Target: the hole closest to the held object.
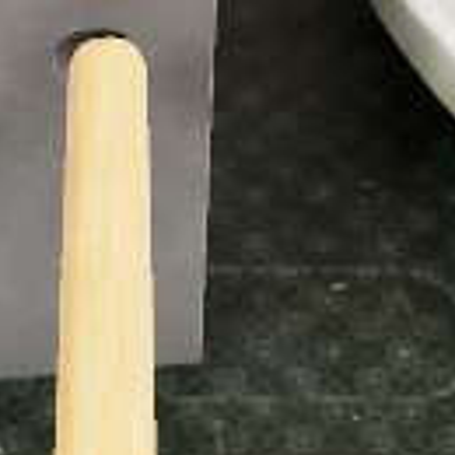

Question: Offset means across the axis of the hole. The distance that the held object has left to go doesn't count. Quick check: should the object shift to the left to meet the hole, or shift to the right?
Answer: It should shift to the left.
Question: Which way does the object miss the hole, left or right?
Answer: right
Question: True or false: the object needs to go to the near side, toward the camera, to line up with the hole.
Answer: False
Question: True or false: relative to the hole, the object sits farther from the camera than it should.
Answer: False
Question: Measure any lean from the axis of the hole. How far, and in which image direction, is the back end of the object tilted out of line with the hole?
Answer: 5° to the left
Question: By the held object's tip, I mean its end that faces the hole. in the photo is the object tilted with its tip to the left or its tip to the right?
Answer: right
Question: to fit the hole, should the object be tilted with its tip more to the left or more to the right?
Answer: left
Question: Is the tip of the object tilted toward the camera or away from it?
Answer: away
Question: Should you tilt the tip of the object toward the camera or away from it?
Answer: toward
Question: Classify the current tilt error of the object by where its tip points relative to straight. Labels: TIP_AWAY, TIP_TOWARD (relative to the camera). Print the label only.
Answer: TIP_AWAY
